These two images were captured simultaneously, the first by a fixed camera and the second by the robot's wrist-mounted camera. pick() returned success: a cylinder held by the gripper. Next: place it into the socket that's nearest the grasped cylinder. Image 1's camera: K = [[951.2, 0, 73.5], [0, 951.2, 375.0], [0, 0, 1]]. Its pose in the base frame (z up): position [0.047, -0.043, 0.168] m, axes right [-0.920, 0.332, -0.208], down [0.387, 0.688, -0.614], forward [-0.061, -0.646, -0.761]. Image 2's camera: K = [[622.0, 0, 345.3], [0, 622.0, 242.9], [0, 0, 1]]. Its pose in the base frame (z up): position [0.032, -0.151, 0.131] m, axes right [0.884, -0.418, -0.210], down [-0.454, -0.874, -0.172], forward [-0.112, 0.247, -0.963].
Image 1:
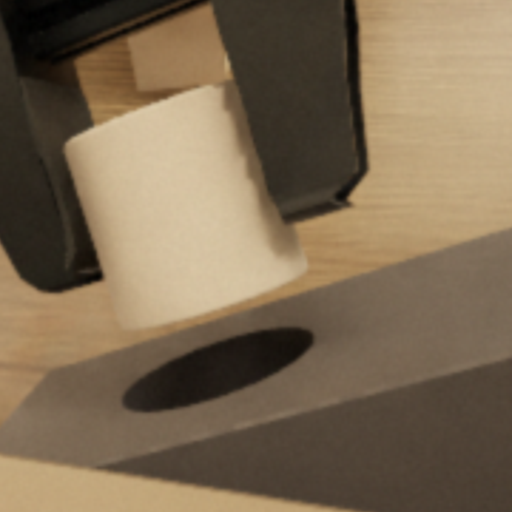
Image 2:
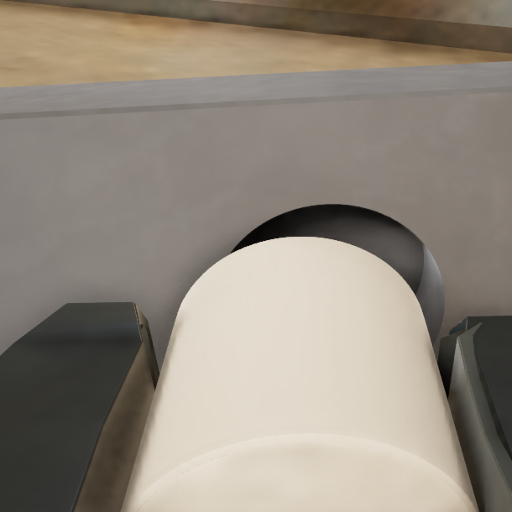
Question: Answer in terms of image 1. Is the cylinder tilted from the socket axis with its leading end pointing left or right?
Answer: Left

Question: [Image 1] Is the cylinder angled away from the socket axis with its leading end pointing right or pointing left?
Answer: Left

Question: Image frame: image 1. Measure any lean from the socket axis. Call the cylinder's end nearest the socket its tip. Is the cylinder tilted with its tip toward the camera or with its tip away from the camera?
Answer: It's tilted 4° with its tip toward the camera.

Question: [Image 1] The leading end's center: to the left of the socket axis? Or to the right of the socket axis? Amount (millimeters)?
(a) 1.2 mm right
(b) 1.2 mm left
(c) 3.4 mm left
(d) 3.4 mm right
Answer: d

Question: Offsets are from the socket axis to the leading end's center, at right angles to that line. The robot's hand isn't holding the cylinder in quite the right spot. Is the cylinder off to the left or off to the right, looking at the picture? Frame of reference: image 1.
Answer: It's off to the right.

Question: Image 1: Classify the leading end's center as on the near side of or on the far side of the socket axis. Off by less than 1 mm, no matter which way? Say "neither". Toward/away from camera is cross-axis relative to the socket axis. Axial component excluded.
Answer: Near side

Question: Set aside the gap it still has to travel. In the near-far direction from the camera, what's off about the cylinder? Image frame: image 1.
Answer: It's too near the camera.

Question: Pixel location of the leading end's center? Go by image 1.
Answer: (213, 299)

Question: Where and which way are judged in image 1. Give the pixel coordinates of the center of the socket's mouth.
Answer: (215, 367)

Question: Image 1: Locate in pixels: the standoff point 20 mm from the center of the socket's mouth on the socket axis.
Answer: (173, 254)

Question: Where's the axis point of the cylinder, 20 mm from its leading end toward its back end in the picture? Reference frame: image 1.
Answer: (174, 176)

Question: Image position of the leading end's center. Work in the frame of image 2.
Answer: (301, 343)

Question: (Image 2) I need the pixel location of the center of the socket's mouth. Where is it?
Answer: (329, 312)

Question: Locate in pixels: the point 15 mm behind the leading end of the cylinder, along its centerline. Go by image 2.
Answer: (301, 432)

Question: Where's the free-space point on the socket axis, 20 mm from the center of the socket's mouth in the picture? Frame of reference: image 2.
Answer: (340, 399)

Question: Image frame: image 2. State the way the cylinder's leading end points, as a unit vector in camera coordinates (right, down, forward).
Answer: [-0.06, -0.46, 0.88]

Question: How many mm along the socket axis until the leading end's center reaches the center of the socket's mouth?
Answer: 11.5 mm

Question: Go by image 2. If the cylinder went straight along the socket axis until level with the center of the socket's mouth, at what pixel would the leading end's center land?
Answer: (300, 298)

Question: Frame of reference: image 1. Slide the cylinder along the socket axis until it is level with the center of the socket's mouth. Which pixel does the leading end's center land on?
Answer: (237, 365)

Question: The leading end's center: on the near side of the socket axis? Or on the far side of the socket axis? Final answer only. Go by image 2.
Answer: Near side

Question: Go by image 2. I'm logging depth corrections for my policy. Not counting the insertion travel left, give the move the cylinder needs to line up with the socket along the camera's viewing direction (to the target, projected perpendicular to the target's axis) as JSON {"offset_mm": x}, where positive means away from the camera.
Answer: {"offset_mm": 2.5}
